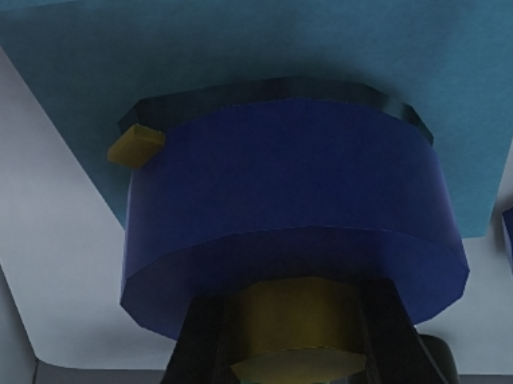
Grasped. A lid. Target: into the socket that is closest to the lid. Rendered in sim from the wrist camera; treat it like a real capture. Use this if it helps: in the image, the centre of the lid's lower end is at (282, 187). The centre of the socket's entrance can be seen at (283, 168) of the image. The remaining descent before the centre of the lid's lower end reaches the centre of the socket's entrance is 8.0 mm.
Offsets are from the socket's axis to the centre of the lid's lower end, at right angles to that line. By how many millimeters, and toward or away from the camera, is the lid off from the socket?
5.1 mm toward the camera.

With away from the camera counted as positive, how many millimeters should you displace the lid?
5.1 mm

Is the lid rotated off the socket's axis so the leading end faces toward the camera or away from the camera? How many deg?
toward, 1.3°

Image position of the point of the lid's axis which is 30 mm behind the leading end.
(294, 318)

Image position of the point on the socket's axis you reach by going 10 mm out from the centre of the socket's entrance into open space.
(286, 205)

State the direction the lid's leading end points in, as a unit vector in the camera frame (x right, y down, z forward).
[-0.03, -0.77, 0.63]

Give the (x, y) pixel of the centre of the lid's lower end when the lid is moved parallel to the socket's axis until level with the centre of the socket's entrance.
(280, 157)

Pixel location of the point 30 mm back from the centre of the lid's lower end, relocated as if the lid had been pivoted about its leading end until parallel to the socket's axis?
(292, 317)
